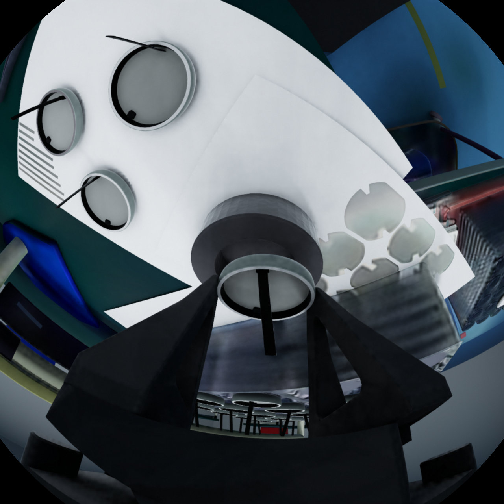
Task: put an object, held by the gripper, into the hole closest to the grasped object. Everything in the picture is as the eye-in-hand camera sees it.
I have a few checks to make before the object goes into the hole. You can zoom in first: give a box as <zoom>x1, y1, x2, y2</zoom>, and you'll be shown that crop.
<zoom>190, 150, 430, 390</zoom>
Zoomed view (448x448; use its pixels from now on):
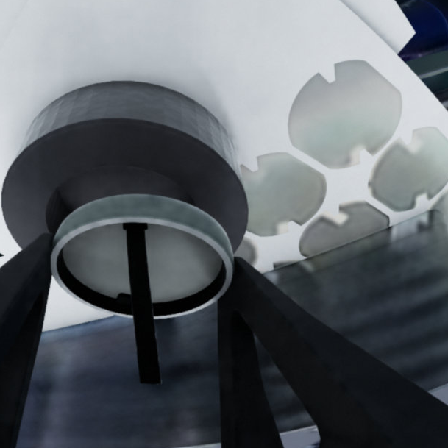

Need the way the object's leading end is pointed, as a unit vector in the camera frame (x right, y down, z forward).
[0.11, -0.71, 0.70]

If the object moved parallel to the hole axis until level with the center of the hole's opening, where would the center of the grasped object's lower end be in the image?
(145, 205)

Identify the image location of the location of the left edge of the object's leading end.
(59, 241)

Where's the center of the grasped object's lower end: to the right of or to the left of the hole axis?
right

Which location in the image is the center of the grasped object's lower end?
(142, 249)

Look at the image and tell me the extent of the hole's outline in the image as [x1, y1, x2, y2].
[45, 165, 200, 273]

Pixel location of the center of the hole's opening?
(122, 227)

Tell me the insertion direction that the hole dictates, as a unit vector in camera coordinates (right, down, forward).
[0.09, -0.67, 0.74]

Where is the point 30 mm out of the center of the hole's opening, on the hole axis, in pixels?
(113, 307)

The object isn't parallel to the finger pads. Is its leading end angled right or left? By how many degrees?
right, 2°

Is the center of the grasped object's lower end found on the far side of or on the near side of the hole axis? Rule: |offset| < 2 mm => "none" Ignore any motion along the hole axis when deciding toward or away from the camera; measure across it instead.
near side

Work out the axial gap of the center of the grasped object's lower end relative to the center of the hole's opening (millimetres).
17.3 mm

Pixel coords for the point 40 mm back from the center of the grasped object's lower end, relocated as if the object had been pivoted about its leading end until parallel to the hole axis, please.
(132, 390)

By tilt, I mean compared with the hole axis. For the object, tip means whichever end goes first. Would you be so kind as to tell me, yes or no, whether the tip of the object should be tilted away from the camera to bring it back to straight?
Yes

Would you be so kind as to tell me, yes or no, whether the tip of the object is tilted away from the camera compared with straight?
No
